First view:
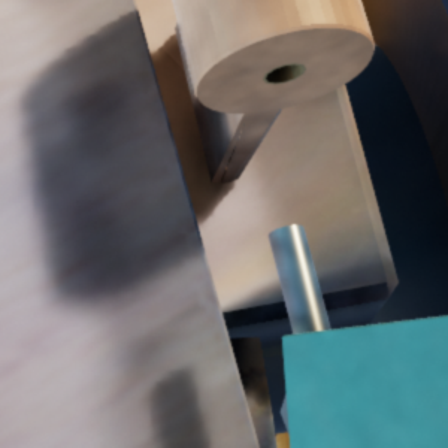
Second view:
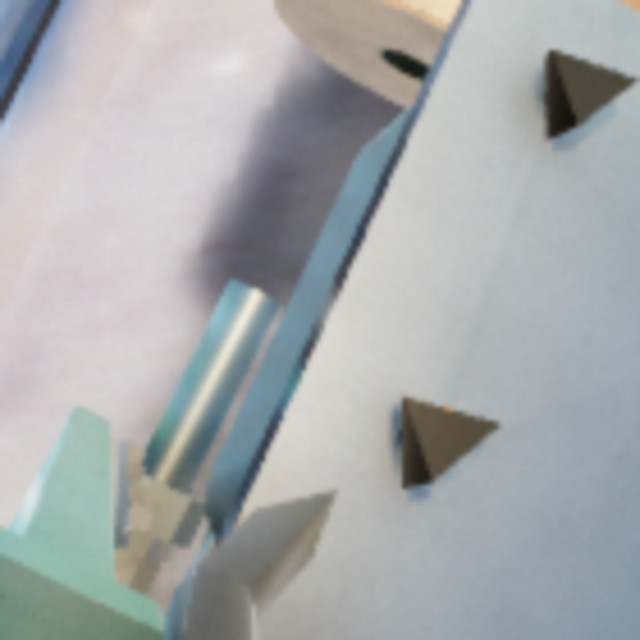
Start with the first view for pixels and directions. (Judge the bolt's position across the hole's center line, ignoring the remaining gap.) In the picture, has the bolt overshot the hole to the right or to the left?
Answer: It has overshot to the left.
